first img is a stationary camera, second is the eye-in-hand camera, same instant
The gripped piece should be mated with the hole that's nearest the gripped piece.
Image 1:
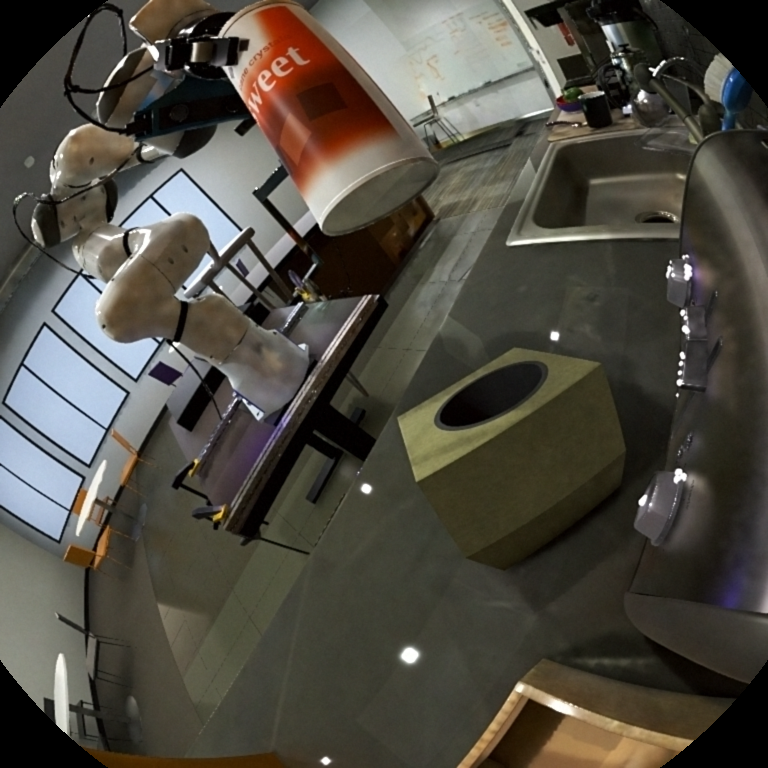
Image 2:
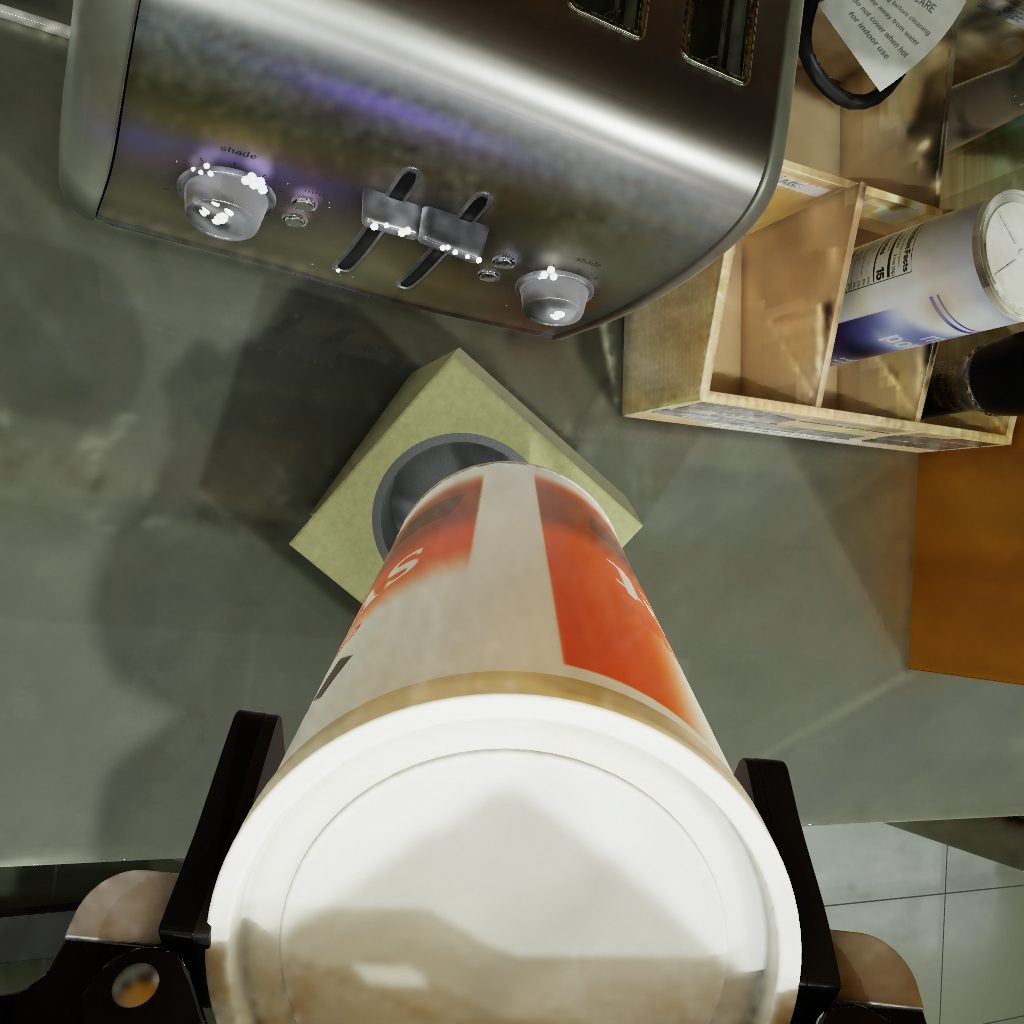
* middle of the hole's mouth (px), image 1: (489, 392)
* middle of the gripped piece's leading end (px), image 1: (382, 200)
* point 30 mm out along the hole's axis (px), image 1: (470, 354)
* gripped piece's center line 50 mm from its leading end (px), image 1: (340, 138)
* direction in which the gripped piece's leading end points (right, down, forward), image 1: [0.49, 0.85, 0.19]
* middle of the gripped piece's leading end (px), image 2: (507, 575)
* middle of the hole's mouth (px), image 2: (461, 521)
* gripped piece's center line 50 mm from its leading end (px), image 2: (506, 628)
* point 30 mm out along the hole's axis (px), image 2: (458, 538)
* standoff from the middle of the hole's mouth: 137 mm
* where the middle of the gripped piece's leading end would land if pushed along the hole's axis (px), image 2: (507, 487)
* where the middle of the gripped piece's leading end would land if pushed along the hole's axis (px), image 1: (498, 406)
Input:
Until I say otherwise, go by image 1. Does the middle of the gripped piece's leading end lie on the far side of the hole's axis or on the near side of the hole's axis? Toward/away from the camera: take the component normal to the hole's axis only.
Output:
near side
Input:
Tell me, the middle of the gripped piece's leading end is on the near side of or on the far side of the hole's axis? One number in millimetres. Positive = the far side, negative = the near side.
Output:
-28
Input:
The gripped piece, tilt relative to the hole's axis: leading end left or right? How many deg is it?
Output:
left, 1.1°
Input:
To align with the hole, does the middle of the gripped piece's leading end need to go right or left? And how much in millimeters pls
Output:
left, 1 mm
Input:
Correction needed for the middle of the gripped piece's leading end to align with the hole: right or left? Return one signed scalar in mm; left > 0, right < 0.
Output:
1
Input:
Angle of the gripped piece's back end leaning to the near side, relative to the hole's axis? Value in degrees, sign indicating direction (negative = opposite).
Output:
0.7
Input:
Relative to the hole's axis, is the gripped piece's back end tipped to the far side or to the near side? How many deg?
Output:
near side, 0.7°
